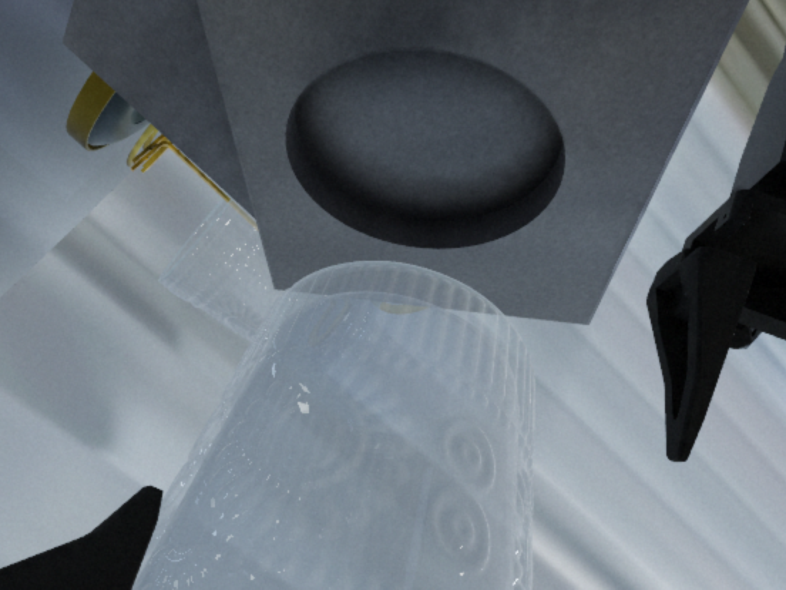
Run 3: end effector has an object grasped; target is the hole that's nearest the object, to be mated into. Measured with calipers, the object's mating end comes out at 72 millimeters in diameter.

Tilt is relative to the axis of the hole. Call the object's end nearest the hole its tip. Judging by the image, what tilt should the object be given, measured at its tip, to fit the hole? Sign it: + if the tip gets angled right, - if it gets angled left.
-5.7°
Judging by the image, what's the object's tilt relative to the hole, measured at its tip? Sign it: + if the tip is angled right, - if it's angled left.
5.7°
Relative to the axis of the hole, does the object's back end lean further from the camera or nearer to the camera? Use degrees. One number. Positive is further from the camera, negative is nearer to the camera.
-12.1
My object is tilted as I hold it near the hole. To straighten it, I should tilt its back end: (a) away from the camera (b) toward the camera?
a
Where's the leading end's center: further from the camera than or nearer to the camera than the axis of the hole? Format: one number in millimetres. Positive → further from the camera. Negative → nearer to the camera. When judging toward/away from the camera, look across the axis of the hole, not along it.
+31.4
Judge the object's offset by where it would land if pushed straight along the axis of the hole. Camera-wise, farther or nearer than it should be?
Farther
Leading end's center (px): (400,351)
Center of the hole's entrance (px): (422,165)
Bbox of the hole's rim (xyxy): [285, 47, 564, 248]
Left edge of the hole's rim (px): (285,145)
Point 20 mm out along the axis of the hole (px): (414,224)
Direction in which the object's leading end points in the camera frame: [0.19, -0.64, 0.74]
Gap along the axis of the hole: 38.5 mm
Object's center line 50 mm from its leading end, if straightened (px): (371,553)
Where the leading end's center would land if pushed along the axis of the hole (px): (416,237)
